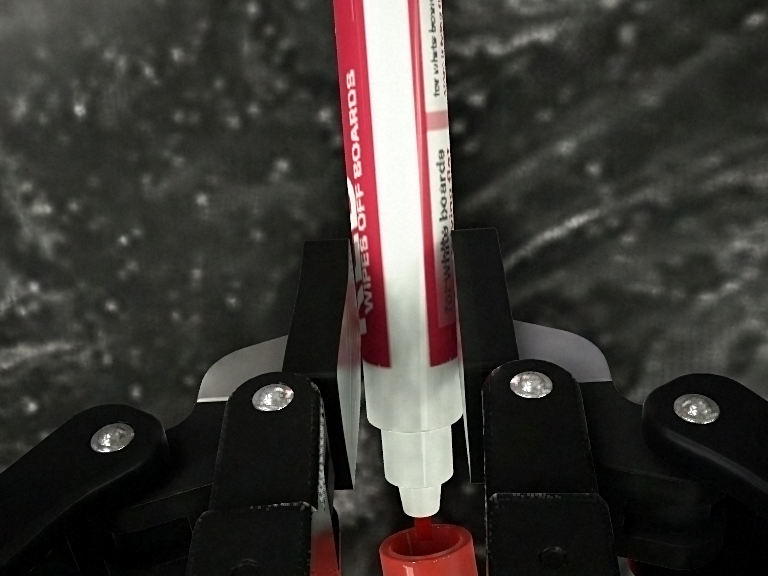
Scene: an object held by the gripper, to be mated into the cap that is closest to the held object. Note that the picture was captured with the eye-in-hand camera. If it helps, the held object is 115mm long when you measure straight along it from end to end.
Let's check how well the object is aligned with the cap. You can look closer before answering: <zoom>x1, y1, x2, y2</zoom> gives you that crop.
<zoom>280, 296, 560, 576</zoom>
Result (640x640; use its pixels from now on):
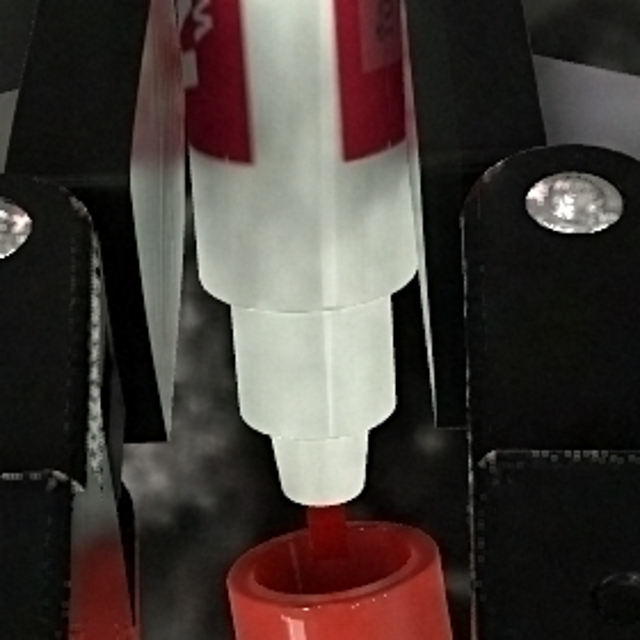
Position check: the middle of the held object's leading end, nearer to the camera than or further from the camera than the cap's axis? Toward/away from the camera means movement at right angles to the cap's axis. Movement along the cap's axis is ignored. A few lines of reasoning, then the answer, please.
Leading end at (328, 551), cap at (331, 561)
Gap along the axis ≈ 1.5 mm
Pushed straight in, it lands at (331, 569)
Its miss has a component of 7.8 px nearer to the camera
Scale that way ≈ 4.79 px/mm
Offset = 7.8 / 4.79 = 1.6 mm
So: nearer
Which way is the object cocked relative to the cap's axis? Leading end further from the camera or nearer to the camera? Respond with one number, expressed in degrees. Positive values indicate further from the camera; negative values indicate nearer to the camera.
7
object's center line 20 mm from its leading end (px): (312, 314)
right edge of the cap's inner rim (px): (411, 548)
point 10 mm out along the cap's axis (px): (312, 440)
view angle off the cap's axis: 69°
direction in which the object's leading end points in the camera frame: [0.07, 0.97, 0.22]
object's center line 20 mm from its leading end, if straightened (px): (289, 306)
